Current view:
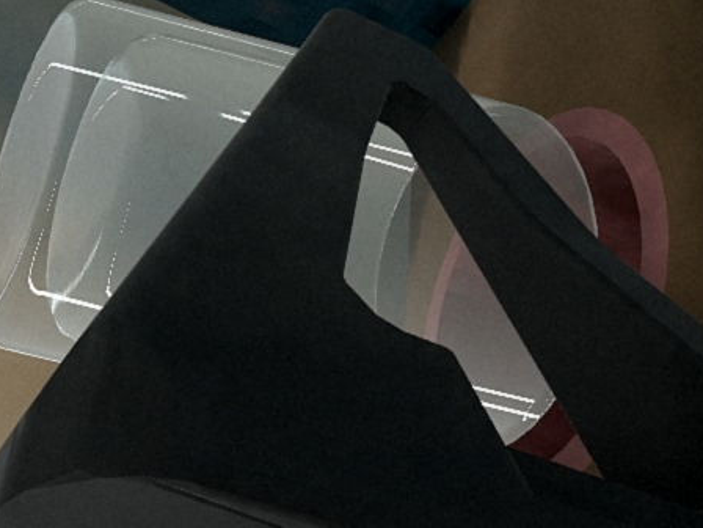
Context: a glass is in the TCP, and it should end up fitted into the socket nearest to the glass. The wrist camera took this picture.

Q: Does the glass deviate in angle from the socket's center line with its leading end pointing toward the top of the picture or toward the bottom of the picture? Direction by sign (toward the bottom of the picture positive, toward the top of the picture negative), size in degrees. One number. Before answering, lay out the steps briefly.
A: Leading end at (469, 272)
50 mm back along its center line: (130, 186)
If it were straight, that would be at (130, 140)
The difference has a component of 41.0 px toward the bottom of the picture
At about 8.24 px/mm, that's 41.0 / 8.24 = 5.0 mm
Its tail end leans asin(5.0 / 50) = 6° that way, so its leading end points toward the top of the picture
So: -6
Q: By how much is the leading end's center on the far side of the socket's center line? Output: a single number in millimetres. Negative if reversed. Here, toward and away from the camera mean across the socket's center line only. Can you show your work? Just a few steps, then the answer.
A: Leading end at (469, 272), socket at (522, 297)
Gap along the axis ≈ 9.4 mm
Pushed straight in, it lands at (527, 294)
Its miss has a component of 3.3 px to the near side
Scale that way ≈ 3.73 px/mm
Offset = 3.3 / 3.73 = 0.9 mm
So: -0.9
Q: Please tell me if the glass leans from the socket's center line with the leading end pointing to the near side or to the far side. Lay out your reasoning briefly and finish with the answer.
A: If it were straight, the glass would be seen about 64° from end-on
It's seen about 52° from end-on
Its tail end leans 64 - 52 = 12° to the near side, so its leading end points to the far side
So: Far side
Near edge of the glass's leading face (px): (595, 315)
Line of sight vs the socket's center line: 60°
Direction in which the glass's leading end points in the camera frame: [0.88, 0.28, 0.38]
